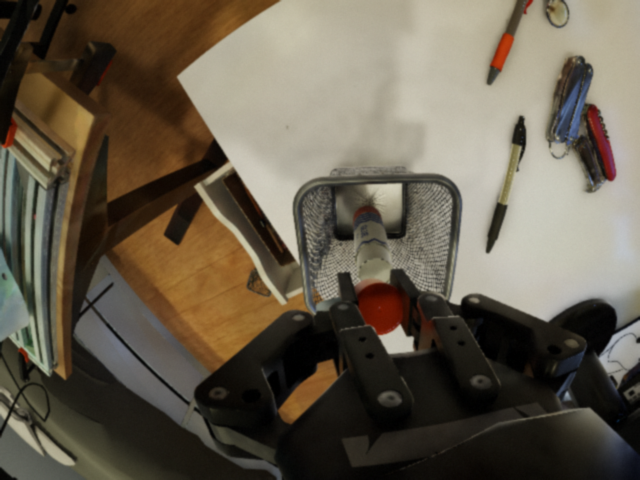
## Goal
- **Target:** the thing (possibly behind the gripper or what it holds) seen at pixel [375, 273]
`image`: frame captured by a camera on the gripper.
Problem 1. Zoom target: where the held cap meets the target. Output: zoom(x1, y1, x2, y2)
zoom(310, 230, 460, 380)
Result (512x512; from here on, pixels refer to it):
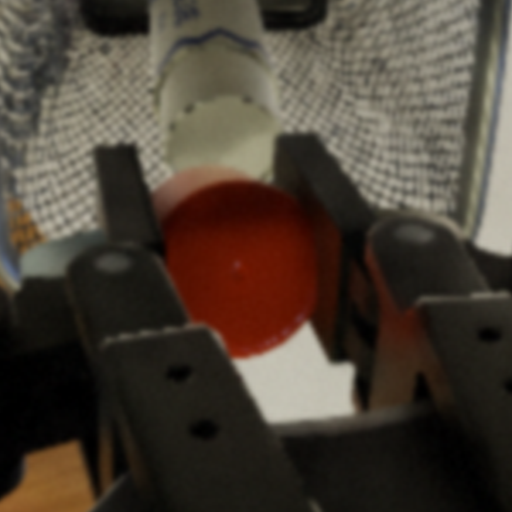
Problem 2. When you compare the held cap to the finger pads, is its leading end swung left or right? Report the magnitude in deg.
0 degrees
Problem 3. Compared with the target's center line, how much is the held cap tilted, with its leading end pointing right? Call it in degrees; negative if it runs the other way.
-10
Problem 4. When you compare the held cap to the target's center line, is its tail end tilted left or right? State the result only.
right
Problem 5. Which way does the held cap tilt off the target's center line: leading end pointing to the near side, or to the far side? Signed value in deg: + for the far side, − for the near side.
27
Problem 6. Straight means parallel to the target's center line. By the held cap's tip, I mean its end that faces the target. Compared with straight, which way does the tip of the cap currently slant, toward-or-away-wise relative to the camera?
Away from the camera
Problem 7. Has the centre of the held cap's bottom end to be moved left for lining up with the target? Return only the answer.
no
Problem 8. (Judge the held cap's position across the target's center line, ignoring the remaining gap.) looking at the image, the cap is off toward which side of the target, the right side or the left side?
the left side
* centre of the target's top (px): [224, 149]
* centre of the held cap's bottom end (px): [209, 245]
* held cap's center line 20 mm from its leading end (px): [233, 267]
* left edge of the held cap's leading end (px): [128, 257]
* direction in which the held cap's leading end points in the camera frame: [-0.01, 0.04, 1.00]
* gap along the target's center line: 30 mm
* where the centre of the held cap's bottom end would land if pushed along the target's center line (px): [200, 152]
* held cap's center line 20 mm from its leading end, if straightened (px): [216, 324]
